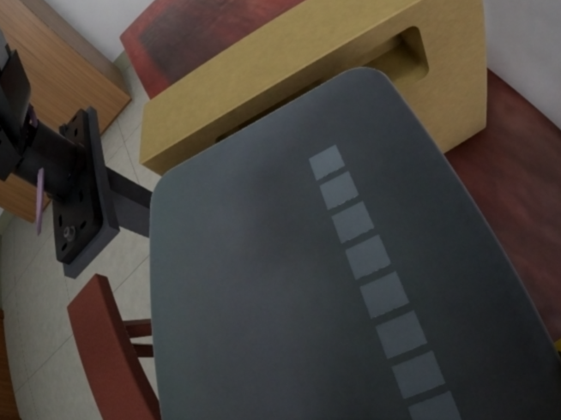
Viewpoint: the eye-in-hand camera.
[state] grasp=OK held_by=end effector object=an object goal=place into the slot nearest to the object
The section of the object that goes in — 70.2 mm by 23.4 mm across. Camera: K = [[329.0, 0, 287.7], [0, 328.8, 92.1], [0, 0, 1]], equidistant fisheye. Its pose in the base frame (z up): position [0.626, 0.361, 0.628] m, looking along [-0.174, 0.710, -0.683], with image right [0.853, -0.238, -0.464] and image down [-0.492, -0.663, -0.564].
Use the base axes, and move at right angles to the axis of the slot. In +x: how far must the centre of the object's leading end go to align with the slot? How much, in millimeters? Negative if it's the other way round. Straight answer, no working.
17.4

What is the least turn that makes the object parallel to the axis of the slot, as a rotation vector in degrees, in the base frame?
[4, 0, -1]

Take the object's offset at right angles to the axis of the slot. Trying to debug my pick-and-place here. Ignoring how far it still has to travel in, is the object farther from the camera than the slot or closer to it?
Closer

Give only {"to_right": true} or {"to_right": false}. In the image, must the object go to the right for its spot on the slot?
{"to_right": true}

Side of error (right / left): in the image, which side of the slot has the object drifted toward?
Left

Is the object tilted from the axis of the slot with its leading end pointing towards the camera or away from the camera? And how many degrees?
away, 4°

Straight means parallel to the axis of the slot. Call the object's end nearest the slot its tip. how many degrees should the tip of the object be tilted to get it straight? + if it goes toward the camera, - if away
+4°

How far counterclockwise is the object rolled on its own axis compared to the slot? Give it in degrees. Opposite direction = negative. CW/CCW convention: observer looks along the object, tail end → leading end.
-1

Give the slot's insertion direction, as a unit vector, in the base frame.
[0.00, 1.00, 0.00]

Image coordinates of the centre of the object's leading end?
(269, 145)

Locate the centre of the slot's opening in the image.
(326, 106)

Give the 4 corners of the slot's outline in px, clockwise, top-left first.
(210, 140), (417, 22), (430, 73), (252, 171)

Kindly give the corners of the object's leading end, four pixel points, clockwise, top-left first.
(158, 172), (356, 60), (381, 113), (206, 204)

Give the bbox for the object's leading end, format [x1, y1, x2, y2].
[158, 60, 381, 204]

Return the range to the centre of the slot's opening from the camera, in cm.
10.2 cm

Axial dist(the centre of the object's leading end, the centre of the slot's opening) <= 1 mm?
no

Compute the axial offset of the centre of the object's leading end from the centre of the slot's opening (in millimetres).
11.0 mm

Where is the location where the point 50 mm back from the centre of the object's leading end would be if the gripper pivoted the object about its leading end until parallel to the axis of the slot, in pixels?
(322, 329)

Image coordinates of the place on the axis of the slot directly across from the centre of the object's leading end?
(338, 132)

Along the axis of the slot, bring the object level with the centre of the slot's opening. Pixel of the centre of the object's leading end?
(262, 116)

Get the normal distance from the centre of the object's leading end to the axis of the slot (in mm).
20.1 mm
